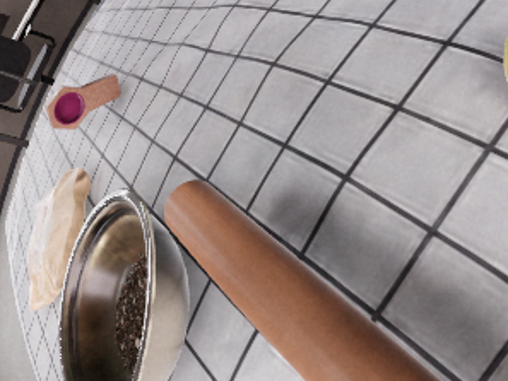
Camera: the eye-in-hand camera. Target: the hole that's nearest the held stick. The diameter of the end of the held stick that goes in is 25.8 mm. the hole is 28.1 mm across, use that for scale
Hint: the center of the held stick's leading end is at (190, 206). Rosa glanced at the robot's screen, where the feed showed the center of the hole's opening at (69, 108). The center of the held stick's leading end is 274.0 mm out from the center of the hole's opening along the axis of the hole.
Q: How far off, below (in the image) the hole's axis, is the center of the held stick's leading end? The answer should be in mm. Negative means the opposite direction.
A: 13
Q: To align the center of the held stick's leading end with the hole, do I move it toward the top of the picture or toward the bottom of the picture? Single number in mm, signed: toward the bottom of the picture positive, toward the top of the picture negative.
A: -13
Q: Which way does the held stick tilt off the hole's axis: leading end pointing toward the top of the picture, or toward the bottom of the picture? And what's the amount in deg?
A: Up, 1°
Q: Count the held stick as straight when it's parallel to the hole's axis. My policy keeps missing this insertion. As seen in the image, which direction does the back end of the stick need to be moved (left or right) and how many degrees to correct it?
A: Right, 4 degrees
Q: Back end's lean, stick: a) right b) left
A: b
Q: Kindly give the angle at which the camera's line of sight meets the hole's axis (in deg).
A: 12°
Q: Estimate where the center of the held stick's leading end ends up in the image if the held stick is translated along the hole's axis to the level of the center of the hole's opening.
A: (75, 119)
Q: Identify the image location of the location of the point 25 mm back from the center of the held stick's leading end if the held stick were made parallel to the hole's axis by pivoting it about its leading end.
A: (216, 226)
